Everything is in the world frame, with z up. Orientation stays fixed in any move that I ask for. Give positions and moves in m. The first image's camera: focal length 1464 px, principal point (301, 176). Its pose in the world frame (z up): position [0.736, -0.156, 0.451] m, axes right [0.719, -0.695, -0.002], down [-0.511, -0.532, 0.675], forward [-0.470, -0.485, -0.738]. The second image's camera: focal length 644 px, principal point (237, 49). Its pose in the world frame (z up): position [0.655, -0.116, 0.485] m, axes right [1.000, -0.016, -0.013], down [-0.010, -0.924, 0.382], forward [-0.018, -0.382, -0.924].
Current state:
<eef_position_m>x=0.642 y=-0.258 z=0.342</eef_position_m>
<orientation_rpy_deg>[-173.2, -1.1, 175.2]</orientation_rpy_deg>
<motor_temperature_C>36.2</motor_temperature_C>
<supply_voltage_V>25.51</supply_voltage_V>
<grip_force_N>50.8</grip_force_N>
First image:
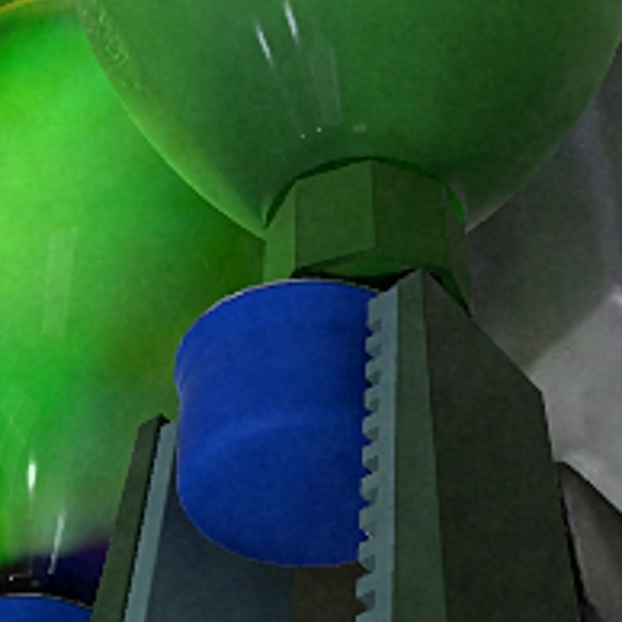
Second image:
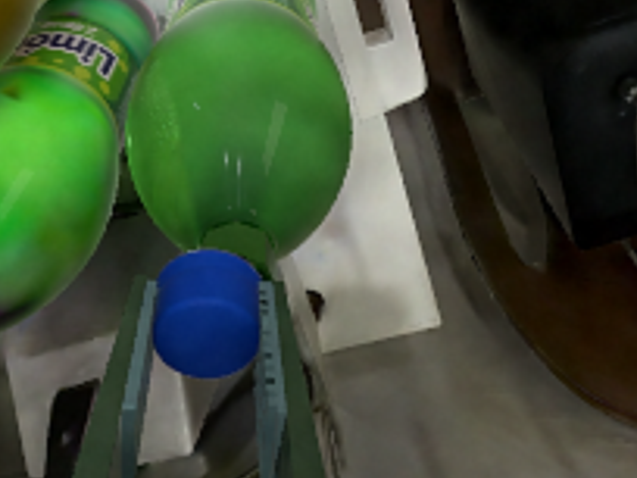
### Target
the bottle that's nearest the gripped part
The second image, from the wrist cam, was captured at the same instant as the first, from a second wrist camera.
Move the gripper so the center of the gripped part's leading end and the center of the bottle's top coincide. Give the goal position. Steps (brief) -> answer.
Now at x=0.642 y=-0.258 z=0.342
Move by x=0.007 y=-0.003 z=-0.005
x: 0.642 + 0.007 = 0.649
y: -0.258 - 0.003 = -0.261
z: 0.342 - 0.005 = 0.337
=> x=0.649 y=-0.261 z=0.337
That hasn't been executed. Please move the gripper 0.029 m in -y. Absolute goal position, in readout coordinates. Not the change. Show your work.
Now at x=0.642 y=-0.258 z=0.342
Move by x=0.000 y=-0.029 z=0.000
x: 0.642 + 0.000 = 0.642
y: -0.258 - 0.029 = -0.287
z: 0.342 + 0.000 = 0.342
=> x=0.642 y=-0.287 z=0.342
